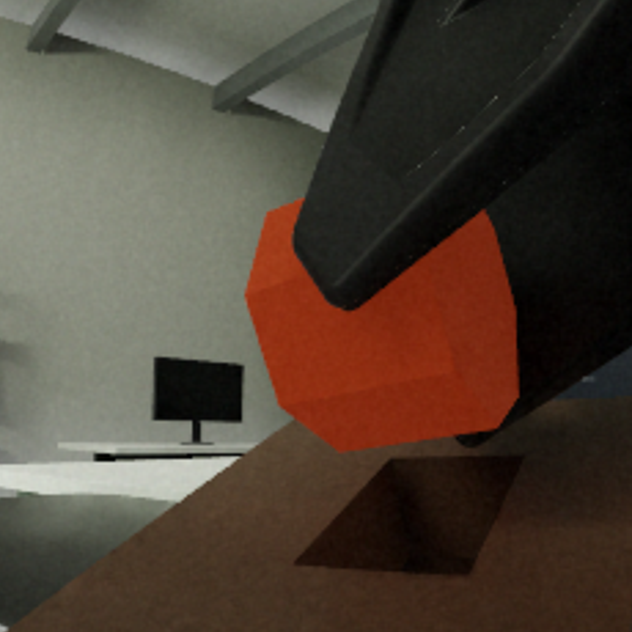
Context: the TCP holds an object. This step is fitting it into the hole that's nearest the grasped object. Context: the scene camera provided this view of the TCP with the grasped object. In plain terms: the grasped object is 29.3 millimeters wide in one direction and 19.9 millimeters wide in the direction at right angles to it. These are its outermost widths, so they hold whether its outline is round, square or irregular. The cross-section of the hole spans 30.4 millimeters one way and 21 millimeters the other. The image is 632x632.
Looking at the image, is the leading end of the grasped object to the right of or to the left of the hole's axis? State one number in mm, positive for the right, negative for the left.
3.0
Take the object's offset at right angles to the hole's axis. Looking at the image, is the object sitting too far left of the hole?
No
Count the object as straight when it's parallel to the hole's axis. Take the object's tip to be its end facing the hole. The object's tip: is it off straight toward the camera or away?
Toward, by 4.3°.
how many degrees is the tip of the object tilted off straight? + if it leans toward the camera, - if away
+4.3°
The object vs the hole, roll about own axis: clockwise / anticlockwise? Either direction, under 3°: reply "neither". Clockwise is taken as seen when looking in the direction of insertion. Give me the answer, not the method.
neither
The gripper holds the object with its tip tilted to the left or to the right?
The tip is tilted to the right.
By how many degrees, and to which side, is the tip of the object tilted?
5.3° to the right
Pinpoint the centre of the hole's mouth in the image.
(421, 504)
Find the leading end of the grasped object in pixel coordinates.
(431, 423)
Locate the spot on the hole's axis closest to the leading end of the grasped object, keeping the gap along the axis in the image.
(407, 427)
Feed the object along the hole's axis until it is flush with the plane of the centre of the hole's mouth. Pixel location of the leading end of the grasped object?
(444, 501)
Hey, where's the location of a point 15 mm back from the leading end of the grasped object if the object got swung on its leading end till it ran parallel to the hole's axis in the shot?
(409, 300)
